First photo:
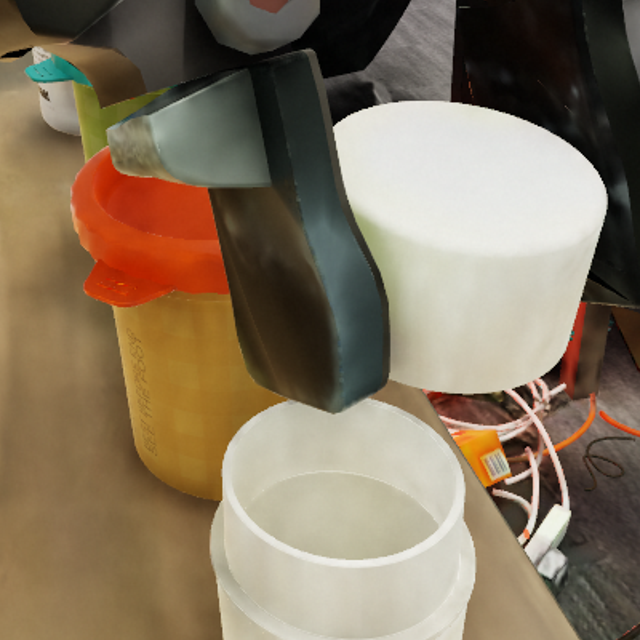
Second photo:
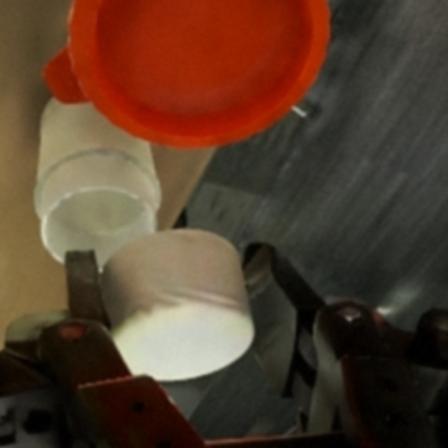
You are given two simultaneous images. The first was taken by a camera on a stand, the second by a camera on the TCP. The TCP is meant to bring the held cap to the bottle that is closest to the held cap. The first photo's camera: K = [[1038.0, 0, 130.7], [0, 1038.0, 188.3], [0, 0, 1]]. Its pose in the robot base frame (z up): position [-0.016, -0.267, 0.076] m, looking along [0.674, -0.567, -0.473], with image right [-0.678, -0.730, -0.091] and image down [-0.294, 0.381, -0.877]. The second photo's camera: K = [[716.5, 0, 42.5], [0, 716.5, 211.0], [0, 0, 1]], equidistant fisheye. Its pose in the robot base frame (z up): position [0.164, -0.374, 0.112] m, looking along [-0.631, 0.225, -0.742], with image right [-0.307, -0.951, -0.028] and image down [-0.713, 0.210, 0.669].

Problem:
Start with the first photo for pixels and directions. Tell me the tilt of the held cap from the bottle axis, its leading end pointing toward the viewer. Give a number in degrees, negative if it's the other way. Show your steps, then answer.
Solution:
Leading end at (429, 299)
20 mm back along its center line: (459, 163)
If it were straight, that would be at (437, 156)
The difference has a component of 4.9 px toward the viewer
At about 4.0 px/mm, that's 4.9 / 4.0 = 1.2 mm
Its rear end leans asin(1.2 / 20) = 3° that way, so its leading end points away from the viewer
Answer: -3
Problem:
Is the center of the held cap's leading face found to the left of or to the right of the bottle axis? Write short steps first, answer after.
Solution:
Leading end at (429, 299), bottle at (341, 471)
Gap along the axis ≈ 17.7 mm
Pushed straight on, it lands at (423, 409)
Its miss has a component of 80.3 px to the right
Scale that way ≈ 8.04 px/mm
Offset = 80.3 / 8.04 = 10.0 mm
Answer: Right
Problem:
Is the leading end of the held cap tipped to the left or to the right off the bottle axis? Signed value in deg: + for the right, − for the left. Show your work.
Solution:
Leading end at (429, 299)
20 mm back along its center line: (459, 163)
If it were straight, that would be at (437, 156)
The difference has a component of 22.5 px to the right
At about 9.11 px/mm, that's 22.5 / 9.11 = 2.5 mm
Its rear end leans asin(2.5 / 20) = 7° that way, so its leading end points to the left
Answer: -7
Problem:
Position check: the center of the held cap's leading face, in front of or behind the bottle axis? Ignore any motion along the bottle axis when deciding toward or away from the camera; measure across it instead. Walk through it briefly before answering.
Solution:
The first photo: leading end at (429, 299), bottle at (341, 471)
The second photo: leading end at (170, 273), bottle at (99, 232)
Let g be the gap along the axis, d the offset away from the first photo's camera, and s the offset to the right in the first photo
s ≈ 10.0 mm
In the first photo it looks 21.3 mm out along the axis: 0.72 g + 0.69 d - 0.03 s = 21.3
In the second photo it looks 10.4 mm out along the axis: 0.69 g - 0.53 d + 0.49 s = 10.4
Solving: g = 17.8 mm, d = 12.8 mm
Answer: Behind
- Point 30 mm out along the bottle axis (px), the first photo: (342, 268)
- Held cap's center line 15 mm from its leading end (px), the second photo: (179, 329)
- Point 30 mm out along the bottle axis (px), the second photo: (103, 325)
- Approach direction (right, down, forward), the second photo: [0.03, -0.67, 0.74]
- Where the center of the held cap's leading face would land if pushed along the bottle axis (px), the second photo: (163, 221)
